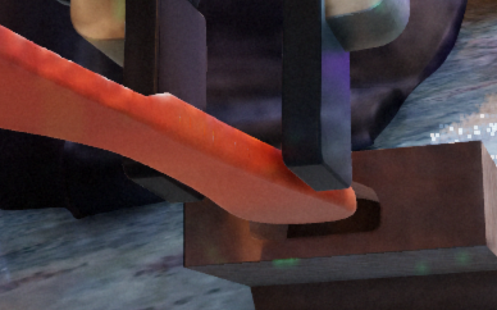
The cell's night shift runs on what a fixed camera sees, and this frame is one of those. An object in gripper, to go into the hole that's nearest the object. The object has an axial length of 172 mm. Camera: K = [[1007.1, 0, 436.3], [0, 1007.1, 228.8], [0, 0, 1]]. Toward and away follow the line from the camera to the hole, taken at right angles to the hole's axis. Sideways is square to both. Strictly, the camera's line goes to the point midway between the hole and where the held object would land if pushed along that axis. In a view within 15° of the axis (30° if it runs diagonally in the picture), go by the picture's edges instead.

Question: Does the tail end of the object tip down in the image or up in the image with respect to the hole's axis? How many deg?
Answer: down, 2°
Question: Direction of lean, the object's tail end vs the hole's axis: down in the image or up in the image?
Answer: down
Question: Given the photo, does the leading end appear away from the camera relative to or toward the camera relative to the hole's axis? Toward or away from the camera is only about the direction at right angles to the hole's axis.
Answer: toward
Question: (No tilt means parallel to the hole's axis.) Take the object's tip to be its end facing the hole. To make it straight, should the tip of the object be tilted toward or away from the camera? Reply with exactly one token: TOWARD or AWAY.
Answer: TOWARD
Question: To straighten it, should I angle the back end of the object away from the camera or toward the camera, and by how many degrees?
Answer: Away from the camera, 2 degrees
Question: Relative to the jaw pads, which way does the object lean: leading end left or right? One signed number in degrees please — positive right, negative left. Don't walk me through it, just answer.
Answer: 1
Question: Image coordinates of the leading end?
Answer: (315, 204)
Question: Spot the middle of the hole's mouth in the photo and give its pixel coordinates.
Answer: (313, 205)
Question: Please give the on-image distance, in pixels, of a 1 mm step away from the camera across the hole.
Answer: 4.3
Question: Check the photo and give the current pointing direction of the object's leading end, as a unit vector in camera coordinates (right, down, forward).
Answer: [0.18, 0.11, 0.98]
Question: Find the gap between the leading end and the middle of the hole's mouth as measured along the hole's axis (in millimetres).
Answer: 1 mm
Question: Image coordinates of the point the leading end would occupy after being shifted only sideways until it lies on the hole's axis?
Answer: (312, 204)
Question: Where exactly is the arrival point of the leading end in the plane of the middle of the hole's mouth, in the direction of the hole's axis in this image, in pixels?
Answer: (317, 205)
